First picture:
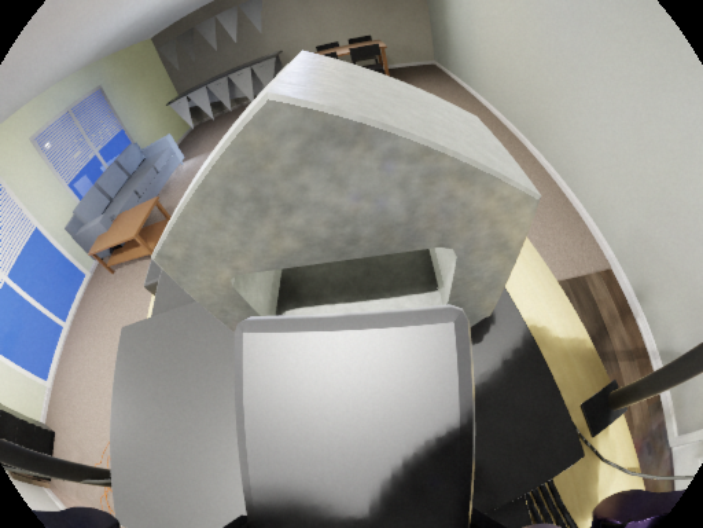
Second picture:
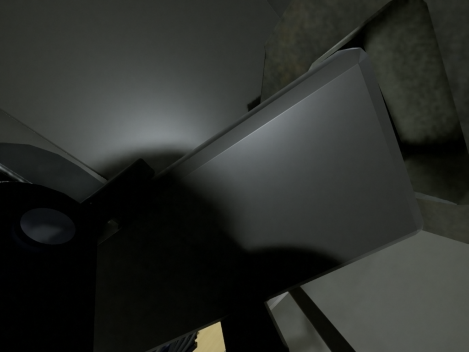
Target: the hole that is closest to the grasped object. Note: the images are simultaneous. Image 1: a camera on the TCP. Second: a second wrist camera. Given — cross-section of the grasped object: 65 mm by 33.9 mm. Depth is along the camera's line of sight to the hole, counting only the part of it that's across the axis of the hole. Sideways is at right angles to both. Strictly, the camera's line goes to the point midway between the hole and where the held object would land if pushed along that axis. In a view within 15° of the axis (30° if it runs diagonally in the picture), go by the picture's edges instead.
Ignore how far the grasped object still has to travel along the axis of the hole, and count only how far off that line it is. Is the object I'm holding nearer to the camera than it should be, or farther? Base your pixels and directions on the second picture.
It's farther than it should be.

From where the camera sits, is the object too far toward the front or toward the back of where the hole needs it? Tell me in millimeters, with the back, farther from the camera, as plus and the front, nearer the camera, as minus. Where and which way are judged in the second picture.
+2.5 mm

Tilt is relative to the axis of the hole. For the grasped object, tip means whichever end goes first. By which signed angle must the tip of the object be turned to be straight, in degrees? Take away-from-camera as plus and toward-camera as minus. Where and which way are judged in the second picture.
+14.2°

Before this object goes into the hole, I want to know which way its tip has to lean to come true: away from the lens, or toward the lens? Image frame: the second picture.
Away from the lens

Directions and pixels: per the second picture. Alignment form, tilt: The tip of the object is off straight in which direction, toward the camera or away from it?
The tip is off straight by 14.2° toward the camera.
